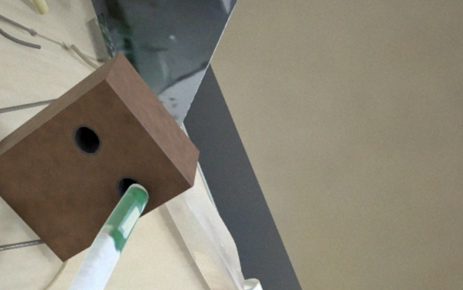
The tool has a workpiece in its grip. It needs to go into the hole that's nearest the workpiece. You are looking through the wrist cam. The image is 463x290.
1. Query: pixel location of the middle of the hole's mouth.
(130, 190)

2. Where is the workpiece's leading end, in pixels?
(138, 193)

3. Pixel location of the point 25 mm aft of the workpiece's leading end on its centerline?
(120, 226)

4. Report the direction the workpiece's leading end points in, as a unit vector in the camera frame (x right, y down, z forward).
[0.32, -0.57, 0.76]

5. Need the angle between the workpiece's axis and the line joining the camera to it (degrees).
40°

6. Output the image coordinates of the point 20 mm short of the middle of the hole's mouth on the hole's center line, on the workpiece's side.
(122, 214)

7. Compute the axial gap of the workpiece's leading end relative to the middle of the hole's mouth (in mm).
2.1 mm

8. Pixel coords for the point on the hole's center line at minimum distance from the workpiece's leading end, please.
(129, 192)

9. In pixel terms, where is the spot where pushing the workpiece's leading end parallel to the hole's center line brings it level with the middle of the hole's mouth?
(139, 191)

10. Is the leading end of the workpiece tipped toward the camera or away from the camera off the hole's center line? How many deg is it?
toward, 7°

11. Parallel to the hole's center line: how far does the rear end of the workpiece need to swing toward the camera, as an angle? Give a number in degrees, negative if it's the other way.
7
